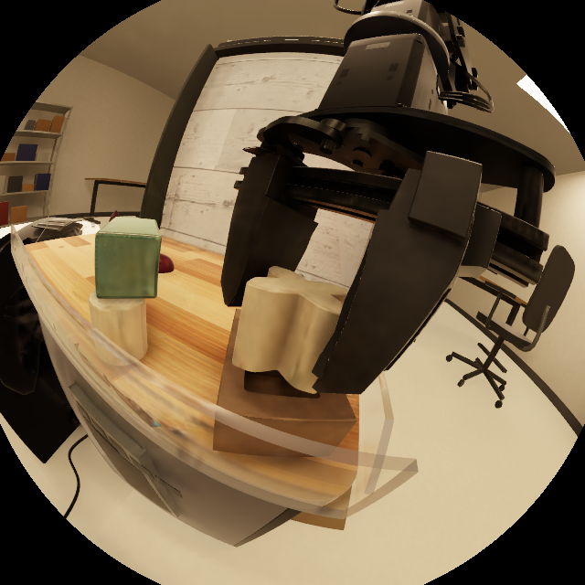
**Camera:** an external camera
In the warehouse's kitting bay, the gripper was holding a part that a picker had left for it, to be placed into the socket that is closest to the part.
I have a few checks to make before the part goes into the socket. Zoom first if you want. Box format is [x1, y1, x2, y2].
[160, 250, 390, 480]
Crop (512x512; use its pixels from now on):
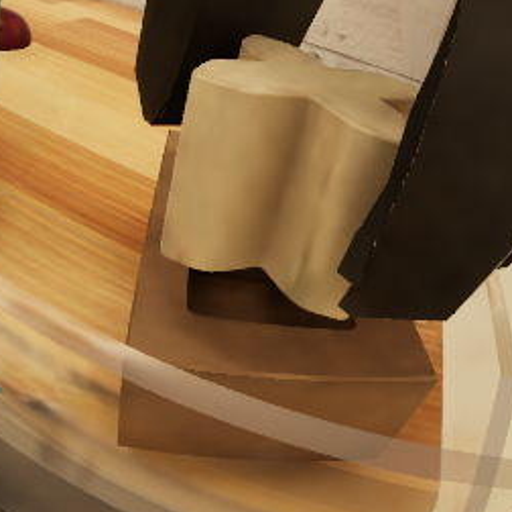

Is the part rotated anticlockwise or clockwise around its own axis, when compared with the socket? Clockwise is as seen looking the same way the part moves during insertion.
Clockwise

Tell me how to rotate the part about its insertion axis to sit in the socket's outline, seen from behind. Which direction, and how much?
Counterclockwise, 20 degrees

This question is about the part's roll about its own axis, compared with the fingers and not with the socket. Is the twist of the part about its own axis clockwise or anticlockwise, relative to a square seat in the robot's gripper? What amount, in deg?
33 degrees anticlockwise

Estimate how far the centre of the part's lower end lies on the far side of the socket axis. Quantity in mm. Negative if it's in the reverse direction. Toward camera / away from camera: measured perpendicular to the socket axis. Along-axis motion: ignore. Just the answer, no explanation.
-6.4

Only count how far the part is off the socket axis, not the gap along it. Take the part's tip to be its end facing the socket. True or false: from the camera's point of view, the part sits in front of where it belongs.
True

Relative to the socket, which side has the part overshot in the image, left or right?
Left

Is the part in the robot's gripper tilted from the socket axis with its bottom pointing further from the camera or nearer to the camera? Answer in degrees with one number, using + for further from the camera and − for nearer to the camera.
0

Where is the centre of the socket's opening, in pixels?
[268, 269]

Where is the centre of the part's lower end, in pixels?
[272, 239]

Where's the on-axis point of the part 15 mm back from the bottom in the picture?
[301, 147]

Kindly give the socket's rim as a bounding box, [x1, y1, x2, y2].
[185, 212, 359, 331]

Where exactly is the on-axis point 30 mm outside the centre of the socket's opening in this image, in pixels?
[322, 102]

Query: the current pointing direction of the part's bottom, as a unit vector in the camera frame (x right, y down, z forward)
[-0.26, 0.91, 0.33]

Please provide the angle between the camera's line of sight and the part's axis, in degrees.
54

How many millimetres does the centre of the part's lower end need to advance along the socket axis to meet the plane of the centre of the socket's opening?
10.6 mm

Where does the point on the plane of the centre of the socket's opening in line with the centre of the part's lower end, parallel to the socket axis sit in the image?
[255, 292]

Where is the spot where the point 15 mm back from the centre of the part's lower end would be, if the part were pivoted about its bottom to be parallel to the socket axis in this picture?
[302, 147]
